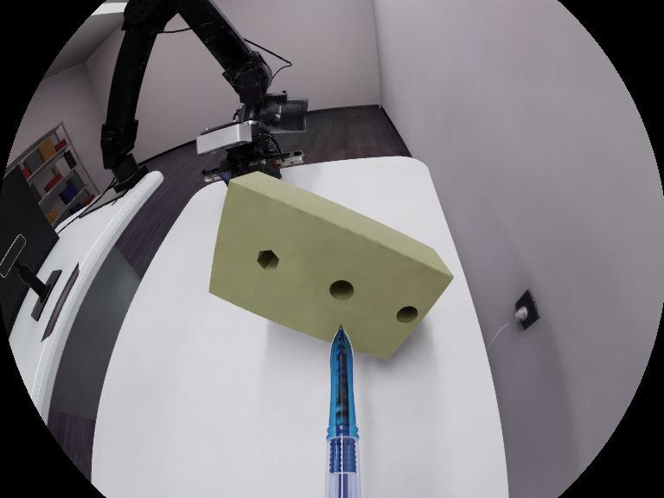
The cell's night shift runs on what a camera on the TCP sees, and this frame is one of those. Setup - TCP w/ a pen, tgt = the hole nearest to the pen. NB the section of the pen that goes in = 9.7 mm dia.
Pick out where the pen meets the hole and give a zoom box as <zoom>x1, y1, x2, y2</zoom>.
<zoom>250, 240, 400, 390</zoom>
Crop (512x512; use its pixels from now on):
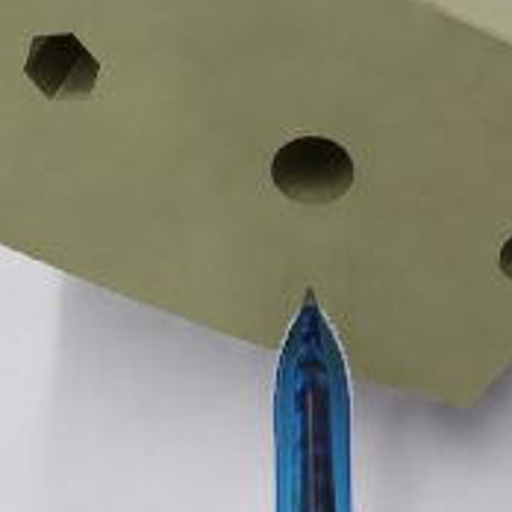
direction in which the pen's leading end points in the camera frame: [0.01, -0.42, 0.91]
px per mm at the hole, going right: 6.5
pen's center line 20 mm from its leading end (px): (312, 400)
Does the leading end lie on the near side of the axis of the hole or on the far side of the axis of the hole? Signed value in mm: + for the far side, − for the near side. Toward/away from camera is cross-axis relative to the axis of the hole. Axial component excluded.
6.8
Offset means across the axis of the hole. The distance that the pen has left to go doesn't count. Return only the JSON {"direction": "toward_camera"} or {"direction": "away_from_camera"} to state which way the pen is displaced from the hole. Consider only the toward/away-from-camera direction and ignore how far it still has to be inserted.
{"direction": "away_from_camera"}
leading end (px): (309, 288)
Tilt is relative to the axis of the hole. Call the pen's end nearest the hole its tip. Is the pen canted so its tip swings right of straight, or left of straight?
Left
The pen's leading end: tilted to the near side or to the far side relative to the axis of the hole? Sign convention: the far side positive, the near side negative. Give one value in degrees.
0
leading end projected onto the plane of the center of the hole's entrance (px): (314, 207)
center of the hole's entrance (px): (312, 171)
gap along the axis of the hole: 18.8 mm
